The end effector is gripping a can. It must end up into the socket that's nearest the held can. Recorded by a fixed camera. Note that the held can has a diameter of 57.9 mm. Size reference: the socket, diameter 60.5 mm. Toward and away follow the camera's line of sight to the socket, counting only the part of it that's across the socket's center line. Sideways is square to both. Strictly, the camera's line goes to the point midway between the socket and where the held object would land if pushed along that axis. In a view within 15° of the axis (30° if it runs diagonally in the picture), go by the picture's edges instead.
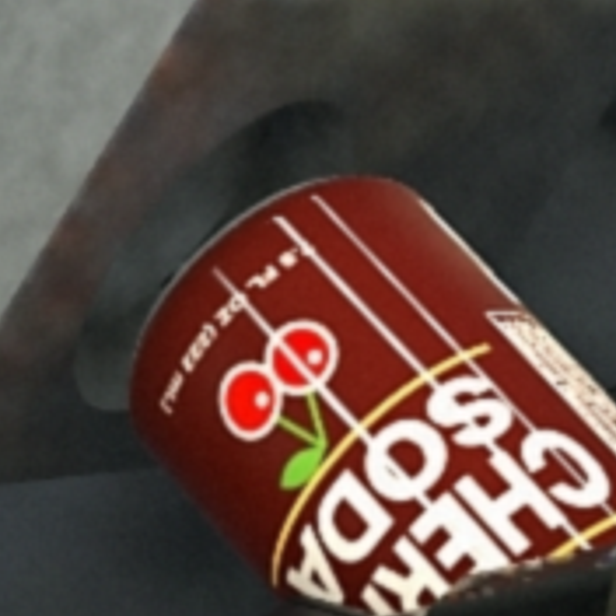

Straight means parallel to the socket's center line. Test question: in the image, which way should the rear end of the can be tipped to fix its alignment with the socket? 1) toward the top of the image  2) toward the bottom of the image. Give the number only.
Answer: 1
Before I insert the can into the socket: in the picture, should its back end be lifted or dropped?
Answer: Lifted
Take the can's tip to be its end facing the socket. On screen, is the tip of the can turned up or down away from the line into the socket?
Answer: up
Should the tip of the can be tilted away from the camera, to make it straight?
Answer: No
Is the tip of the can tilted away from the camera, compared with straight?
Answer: Yes
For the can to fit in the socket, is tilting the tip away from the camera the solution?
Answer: No
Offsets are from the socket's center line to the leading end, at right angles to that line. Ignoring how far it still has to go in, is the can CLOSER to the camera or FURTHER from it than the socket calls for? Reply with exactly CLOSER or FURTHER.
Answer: FURTHER
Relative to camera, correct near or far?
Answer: Near
